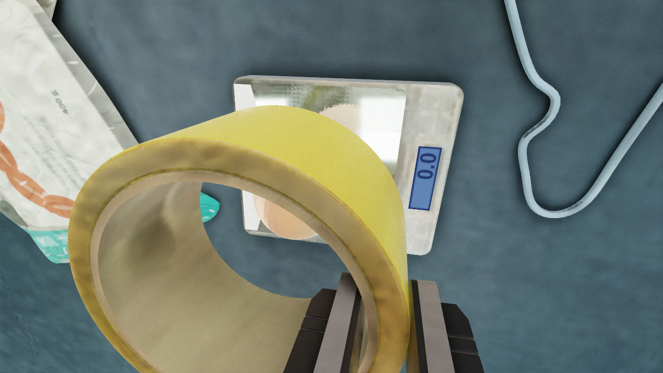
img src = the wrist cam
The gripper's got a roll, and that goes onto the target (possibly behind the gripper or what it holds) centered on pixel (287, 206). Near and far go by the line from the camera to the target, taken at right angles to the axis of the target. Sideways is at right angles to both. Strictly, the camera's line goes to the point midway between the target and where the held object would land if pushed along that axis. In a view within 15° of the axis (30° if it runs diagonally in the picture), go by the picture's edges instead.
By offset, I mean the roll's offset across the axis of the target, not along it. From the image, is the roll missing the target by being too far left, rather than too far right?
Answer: No
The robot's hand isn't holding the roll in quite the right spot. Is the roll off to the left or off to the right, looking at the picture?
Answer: It's off to the right.
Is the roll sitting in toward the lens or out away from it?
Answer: out
